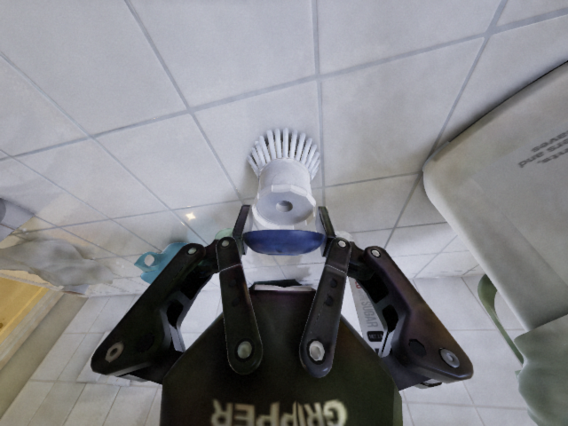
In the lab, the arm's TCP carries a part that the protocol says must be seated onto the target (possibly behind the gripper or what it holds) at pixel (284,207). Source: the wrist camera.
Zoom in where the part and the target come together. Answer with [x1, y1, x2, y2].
[230, 170, 350, 290]
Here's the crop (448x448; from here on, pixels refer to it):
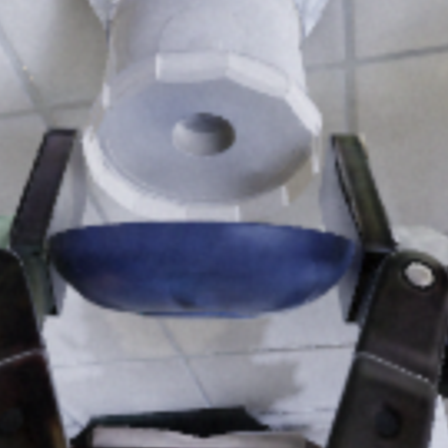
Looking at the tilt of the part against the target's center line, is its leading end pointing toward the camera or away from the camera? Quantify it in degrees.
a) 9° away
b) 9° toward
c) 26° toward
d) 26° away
c
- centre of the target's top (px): (203,137)
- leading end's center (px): (200,242)
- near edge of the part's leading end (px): (201,217)
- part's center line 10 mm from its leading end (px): (200,294)
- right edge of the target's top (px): (318,139)
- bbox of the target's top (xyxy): [88, 48, 316, 205]
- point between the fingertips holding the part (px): (201,150)
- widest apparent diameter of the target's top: 229 px
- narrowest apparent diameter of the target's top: 156 px
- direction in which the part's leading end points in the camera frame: [0.01, -0.97, 0.26]
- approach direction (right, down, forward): [0.01, -0.75, 0.66]
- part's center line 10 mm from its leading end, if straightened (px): (200,287)
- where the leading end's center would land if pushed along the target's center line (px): (202,138)
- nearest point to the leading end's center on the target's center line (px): (201,241)
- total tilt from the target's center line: 26°
